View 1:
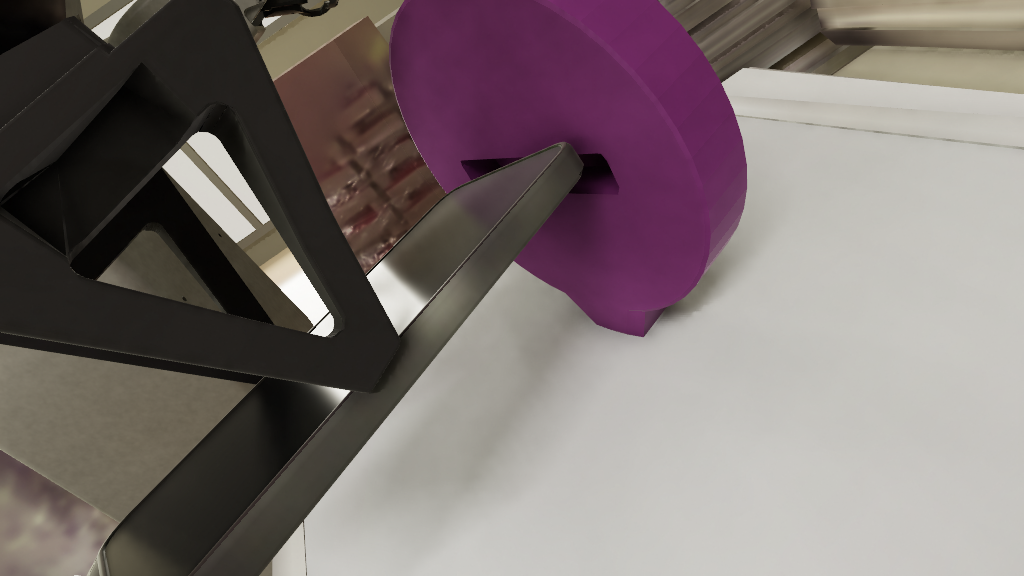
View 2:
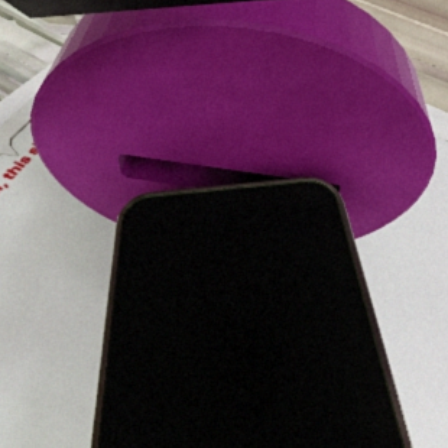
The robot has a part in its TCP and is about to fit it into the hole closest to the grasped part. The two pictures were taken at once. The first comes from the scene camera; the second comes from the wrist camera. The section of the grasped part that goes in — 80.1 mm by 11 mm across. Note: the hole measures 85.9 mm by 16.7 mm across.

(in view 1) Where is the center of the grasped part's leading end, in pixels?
[513, 175]

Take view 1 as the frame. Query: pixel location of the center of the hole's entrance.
[529, 175]

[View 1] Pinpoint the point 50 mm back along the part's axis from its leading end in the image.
[434, 262]

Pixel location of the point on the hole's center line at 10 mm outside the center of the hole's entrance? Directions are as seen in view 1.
[513, 191]

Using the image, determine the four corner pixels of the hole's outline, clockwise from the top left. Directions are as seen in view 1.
[458, 160], [603, 153], [622, 194], [478, 191]

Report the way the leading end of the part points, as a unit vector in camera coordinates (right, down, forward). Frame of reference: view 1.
[0.53, -0.68, 0.50]

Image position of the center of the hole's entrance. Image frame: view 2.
[229, 181]

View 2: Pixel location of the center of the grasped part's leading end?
[228, 189]

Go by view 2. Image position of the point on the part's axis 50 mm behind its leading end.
[240, 334]

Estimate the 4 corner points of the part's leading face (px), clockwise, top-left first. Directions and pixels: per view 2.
[135, 190], [319, 173], [316, 187], [142, 204]

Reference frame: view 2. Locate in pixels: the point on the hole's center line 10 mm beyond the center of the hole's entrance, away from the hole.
[226, 203]

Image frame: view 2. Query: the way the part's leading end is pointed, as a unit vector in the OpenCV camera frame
[-0.08, -0.78, 0.62]

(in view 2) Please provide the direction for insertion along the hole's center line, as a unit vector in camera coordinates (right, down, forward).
[0.09, -0.78, 0.62]

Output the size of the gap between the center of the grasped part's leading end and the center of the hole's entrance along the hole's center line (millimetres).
6.4 mm

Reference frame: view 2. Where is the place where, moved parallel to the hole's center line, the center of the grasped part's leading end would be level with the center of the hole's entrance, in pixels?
[230, 174]

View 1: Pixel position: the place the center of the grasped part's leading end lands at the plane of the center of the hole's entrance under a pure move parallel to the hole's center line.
[524, 165]

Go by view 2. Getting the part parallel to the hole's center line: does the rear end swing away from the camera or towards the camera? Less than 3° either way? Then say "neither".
neither

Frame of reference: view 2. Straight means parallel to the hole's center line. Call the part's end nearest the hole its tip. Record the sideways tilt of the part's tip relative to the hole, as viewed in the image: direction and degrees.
Left, 10°

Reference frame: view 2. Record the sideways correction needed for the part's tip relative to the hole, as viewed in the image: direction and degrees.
Right, 10°

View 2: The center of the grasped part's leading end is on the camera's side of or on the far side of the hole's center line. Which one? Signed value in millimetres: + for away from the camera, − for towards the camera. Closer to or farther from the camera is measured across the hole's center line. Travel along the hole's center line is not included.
-4.8

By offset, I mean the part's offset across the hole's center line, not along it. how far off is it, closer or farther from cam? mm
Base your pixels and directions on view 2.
closer, 4.8 mm

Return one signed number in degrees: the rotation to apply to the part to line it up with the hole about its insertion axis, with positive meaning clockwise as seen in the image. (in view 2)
10

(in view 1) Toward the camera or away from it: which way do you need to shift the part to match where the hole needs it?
Away

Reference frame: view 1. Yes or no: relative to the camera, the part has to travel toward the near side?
No
